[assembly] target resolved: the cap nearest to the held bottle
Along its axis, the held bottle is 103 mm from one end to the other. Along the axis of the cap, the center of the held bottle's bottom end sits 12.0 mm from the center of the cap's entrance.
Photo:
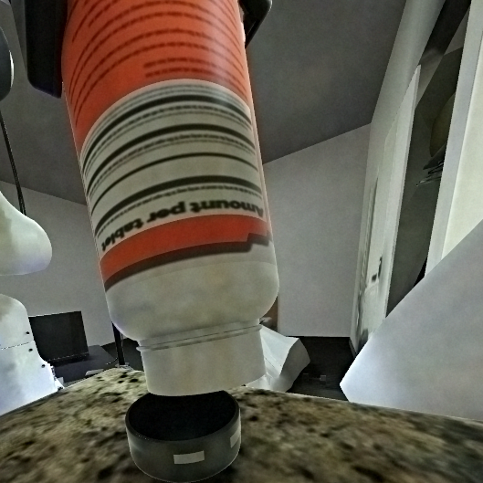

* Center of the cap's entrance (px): (181, 406)
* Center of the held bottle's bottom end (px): (204, 377)
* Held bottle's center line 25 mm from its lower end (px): (191, 299)
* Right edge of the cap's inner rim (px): (234, 402)
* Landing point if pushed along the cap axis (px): (207, 411)
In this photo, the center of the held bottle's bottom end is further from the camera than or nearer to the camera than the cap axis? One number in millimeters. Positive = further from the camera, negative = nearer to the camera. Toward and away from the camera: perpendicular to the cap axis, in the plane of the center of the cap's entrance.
-4
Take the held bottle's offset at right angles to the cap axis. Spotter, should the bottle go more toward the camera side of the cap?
No
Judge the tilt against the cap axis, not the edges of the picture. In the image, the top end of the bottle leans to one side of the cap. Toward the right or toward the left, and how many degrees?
Toward the left, 5°
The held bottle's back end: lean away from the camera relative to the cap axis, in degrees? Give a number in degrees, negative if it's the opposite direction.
11
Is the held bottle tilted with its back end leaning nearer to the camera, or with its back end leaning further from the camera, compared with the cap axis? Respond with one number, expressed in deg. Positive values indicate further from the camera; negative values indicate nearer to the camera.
11
